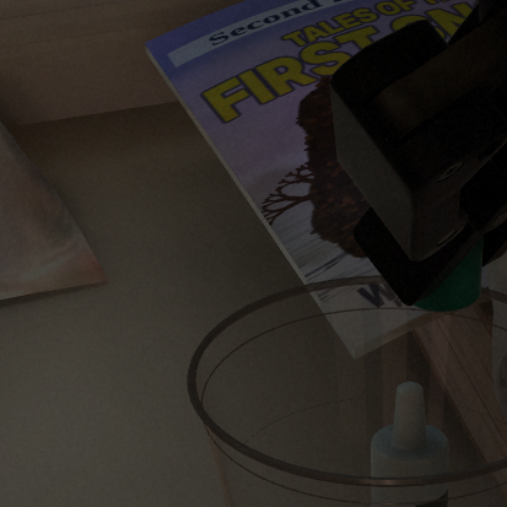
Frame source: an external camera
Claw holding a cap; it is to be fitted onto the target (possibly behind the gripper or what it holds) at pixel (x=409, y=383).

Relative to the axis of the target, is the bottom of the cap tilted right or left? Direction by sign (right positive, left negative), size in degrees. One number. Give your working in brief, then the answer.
Bottom at [442, 294]
10 mm back along its center line: [441, 254]
If it were straight, that would be at [442, 254]
The difference has a component of 1.0 px left
At about 4.54 px/mm, that's 1.0 / 4.54 = 0.2 mm
Its upper end leans asin(0.2 / 10) = 1° that way, so its bottom points right
=> 1

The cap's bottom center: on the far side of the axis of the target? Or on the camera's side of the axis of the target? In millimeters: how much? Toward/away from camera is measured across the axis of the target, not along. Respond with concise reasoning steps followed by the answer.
Bottom at [442, 294], target at [409, 383]
Gap along the axis ≈ 25.6 mm
Pushed straight on, it lands at [441, 392]
Its miss has a component of 8.6 px towards the camera
Scale that way ≈ 2.26 px/mm
Offset = 8.6 / 2.26 = 3.8 mm
=> 3.8 mm to the camera's side

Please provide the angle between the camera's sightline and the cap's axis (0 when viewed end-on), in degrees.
62

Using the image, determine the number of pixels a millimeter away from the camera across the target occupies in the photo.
2.2

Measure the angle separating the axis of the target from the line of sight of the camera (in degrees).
59

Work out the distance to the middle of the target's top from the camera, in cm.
60.0 cm

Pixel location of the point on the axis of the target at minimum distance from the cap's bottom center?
[410, 285]
